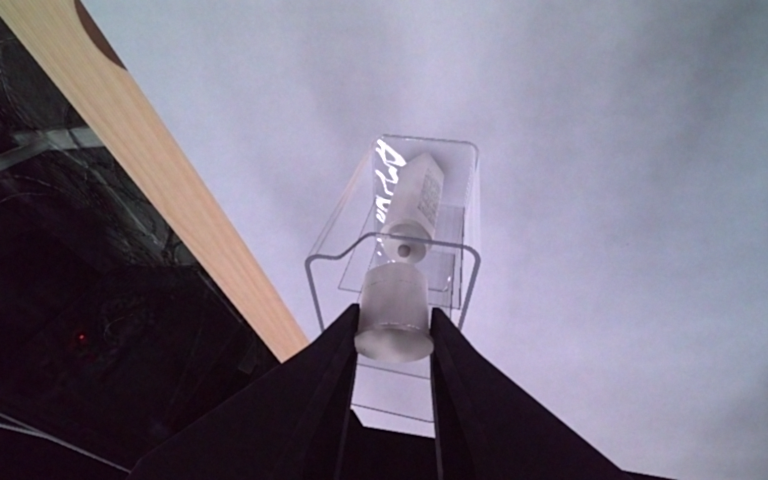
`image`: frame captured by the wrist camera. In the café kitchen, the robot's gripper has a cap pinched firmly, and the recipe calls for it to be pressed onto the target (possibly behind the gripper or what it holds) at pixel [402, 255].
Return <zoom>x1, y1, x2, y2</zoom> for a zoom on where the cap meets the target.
<zoom>320, 200, 470, 350</zoom>
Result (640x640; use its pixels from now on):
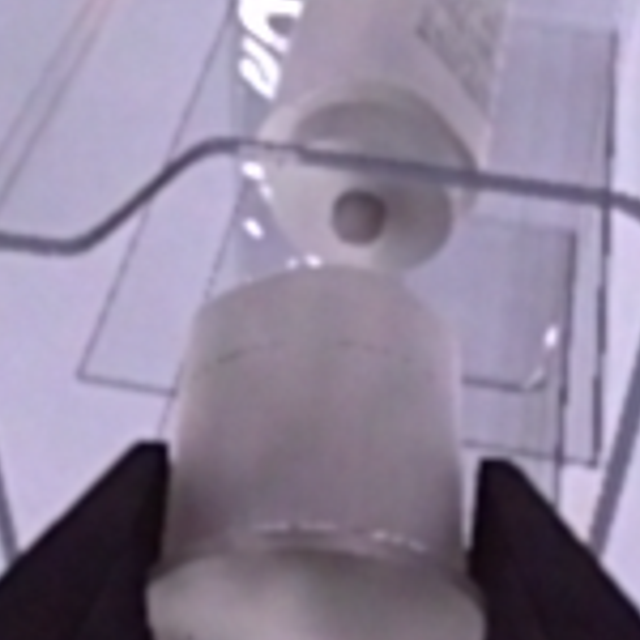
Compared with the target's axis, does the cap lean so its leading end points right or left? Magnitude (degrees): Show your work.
Leading end at (322, 346)
20 mm back along its center line: (313, 553)
If it were straight, that would be at (274, 536)
The difference has a component of 42.4 px right
At about 12.62 px/mm, that's 42.4 / 12.62 = 3.4 mm
Its back end leans asin(3.4 / 20) = 10° that way, so its leading end points left
Answer: left, 10°
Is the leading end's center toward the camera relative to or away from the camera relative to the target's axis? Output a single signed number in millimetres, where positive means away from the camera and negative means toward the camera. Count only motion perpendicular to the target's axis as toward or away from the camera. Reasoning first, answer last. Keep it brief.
Leading end at (322, 346), target at (353, 235)
Gap along the axis ≈ 17.6 mm
Pushed straight on, it lands at (355, 213)
Its miss has a component of 22.3 px toward the camera
Scale that way ≈ 7.09 px/mm
Offset = 22.3 / 7.09 = 3.1 mm
Answer: -3.1
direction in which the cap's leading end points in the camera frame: [0.06, -0.74, 0.67]
